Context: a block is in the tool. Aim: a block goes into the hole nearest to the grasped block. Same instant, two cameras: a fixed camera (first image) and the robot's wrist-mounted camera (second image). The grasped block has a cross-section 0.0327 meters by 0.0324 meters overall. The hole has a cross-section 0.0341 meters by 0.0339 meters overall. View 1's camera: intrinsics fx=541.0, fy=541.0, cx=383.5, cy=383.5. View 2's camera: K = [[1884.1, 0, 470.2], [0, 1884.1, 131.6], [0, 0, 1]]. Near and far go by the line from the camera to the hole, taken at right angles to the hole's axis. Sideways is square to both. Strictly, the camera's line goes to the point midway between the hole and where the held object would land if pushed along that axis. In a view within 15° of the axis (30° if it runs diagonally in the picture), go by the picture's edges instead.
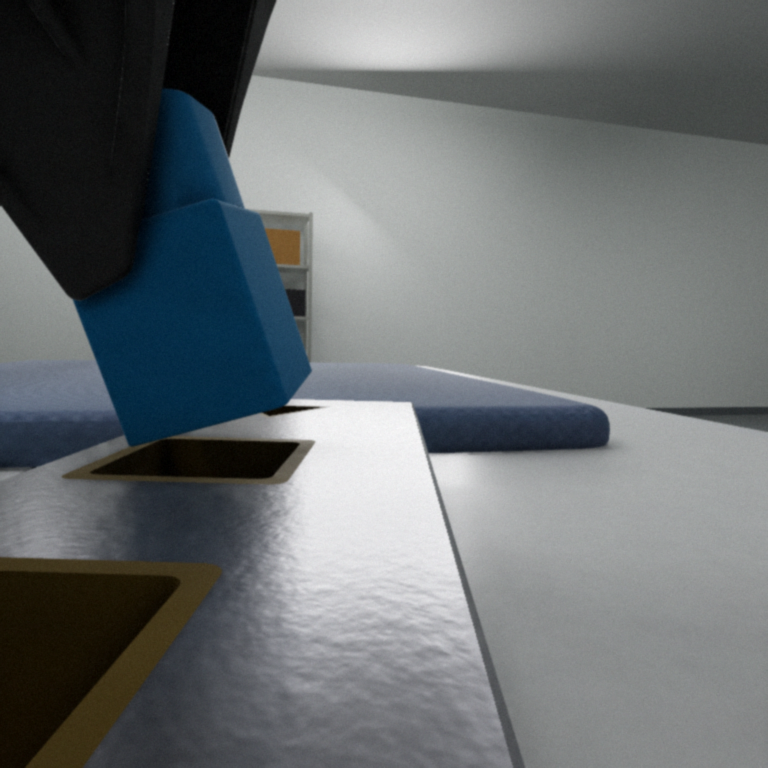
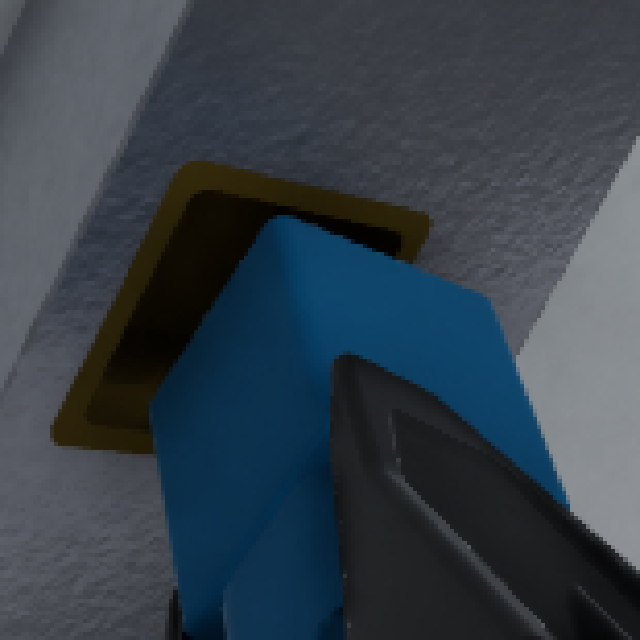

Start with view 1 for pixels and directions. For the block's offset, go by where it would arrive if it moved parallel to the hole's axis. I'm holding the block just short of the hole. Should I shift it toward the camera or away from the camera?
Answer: I should shift it toward the camera.
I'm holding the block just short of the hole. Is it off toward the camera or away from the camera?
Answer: It's off away from the camera.
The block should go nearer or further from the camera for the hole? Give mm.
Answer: Nearer, 1.7 mm.
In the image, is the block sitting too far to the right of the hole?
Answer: Yes
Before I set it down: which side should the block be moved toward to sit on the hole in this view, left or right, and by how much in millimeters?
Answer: Left, 4.6 millimeters
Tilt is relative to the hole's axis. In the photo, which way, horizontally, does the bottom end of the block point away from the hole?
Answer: Right
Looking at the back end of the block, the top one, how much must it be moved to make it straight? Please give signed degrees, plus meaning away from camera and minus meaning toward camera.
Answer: +2°
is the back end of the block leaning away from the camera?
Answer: no
